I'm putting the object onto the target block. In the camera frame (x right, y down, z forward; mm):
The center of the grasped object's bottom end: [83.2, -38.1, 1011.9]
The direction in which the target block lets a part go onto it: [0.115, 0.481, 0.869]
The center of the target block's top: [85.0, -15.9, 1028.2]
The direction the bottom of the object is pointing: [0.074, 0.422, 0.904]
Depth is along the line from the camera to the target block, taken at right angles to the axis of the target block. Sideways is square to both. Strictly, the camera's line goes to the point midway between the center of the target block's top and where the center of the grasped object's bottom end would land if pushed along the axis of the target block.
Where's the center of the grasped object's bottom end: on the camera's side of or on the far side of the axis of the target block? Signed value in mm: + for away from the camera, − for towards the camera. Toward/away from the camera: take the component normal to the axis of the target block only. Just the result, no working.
+11
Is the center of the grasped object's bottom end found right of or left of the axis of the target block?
right
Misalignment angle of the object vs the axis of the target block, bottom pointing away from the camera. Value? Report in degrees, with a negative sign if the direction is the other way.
+4
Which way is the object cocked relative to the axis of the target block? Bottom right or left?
left
